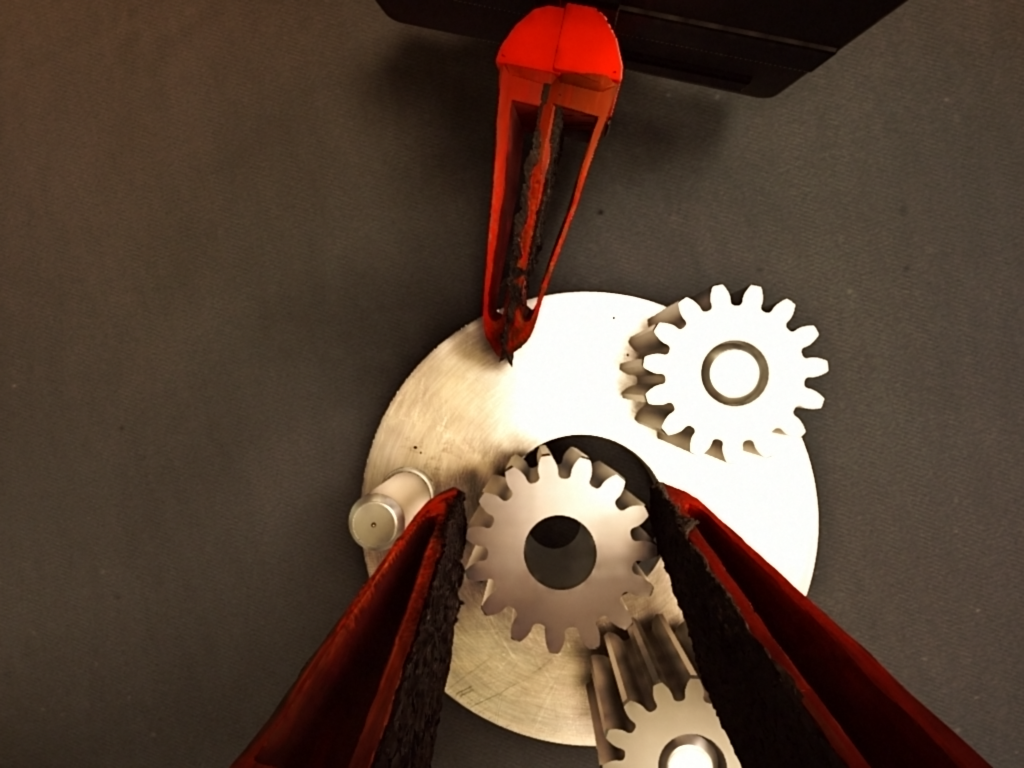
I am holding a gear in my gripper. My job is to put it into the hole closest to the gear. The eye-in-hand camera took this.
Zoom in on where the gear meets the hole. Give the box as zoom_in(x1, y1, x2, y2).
zoom_in(380, 340, 800, 760)
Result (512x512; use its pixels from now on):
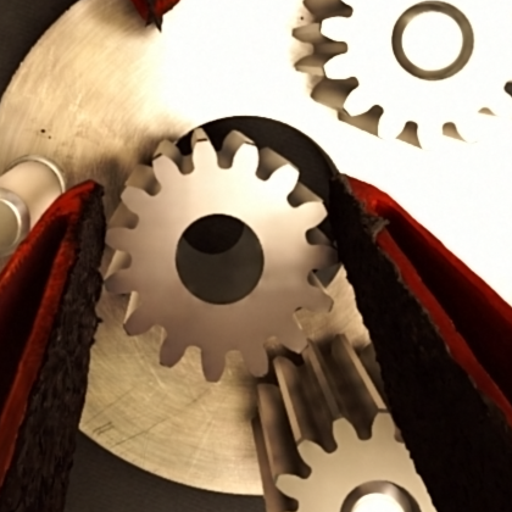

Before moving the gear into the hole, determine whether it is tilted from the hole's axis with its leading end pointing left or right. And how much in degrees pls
left, 1°

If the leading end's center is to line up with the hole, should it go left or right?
right

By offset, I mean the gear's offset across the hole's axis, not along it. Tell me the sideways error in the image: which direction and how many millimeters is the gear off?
Left, 8 mm

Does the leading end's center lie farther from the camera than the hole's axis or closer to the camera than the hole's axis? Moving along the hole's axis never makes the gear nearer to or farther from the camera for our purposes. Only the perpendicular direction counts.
closer

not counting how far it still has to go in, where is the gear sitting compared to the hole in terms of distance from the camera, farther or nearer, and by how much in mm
nearer, 4 mm

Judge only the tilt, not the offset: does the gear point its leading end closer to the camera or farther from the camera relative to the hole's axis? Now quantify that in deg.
farther, 4°

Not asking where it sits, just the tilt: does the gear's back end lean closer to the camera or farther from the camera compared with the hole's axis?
closer

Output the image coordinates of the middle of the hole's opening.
(246, 217)

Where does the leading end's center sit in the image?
(211, 220)

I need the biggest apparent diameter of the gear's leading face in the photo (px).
188 px

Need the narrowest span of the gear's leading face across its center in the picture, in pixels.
181 px

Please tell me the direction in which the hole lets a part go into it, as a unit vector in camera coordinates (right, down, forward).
[0.05, 0.00, 1.00]

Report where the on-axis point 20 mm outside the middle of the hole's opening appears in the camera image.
(259, 251)

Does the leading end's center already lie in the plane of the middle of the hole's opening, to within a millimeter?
no

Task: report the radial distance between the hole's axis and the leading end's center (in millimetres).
9 mm
